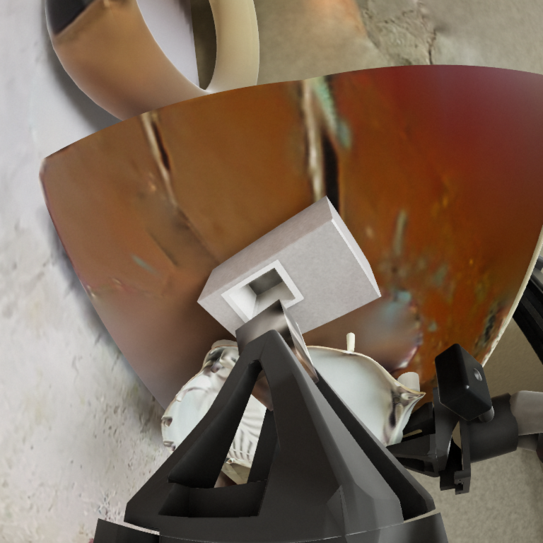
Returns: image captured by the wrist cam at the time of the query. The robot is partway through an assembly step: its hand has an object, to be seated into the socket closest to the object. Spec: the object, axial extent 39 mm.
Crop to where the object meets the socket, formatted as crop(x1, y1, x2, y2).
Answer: crop(180, 240, 350, 410)
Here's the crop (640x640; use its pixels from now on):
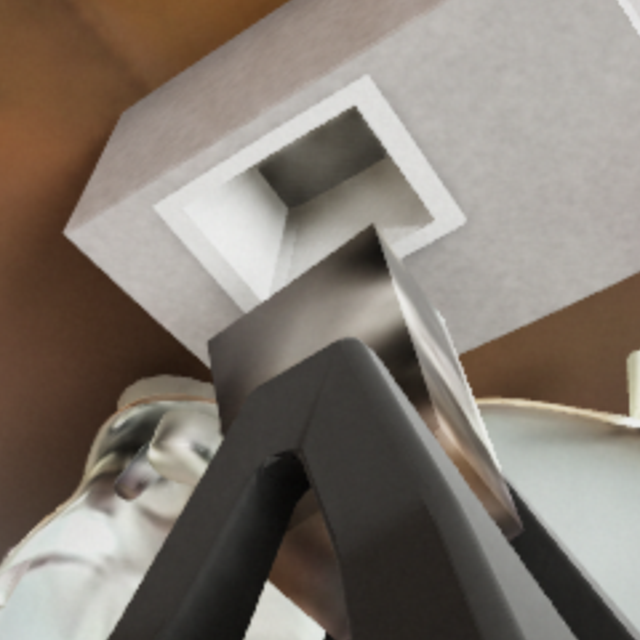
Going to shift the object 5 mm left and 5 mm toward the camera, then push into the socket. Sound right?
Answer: No. Tilt the object's rear end 10.3 deg left and 11.9 deg away from the camera, pivoting on its leading end. Then make that move, and guide it straight in.
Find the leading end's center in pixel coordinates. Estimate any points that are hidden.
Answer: (325, 330)
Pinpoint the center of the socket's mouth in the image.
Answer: (308, 215)
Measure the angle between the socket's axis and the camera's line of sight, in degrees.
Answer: 39.5 deg
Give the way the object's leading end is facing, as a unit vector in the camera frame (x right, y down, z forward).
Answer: [-0.11, -0.39, 0.91]
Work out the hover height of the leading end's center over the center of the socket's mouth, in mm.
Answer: 17 mm
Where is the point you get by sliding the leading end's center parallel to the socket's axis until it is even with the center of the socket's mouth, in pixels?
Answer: (338, 247)
